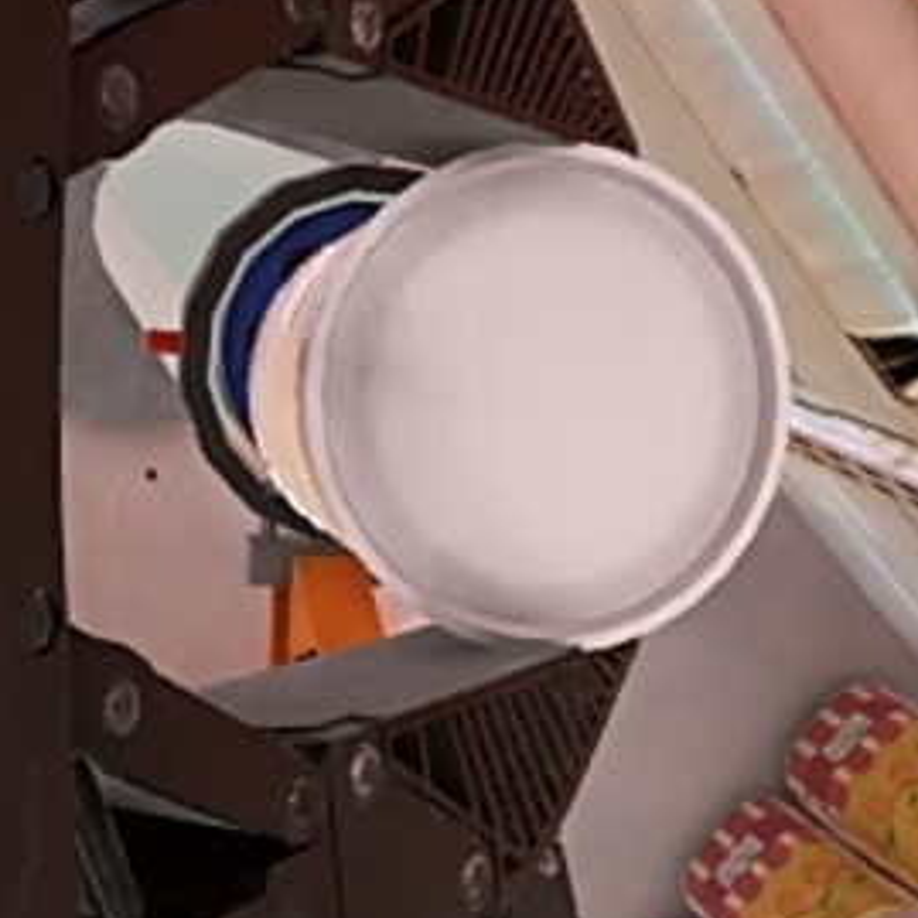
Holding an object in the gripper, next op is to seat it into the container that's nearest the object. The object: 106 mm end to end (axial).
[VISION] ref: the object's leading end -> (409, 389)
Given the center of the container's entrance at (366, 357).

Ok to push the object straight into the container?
No. Tilt the object's rear end 5 degrees right and 12 degrees down in the image, pivoting on its leading end. Move the object 1 mm up in the image. Then slide it straight in.
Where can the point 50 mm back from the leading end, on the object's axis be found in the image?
(463, 392)
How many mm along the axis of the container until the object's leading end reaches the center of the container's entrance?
30 mm
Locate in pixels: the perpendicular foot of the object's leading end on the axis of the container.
(406, 387)
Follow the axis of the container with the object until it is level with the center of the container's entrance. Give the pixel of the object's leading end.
(368, 359)
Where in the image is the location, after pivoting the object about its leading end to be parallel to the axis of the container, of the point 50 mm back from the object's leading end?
(498, 454)
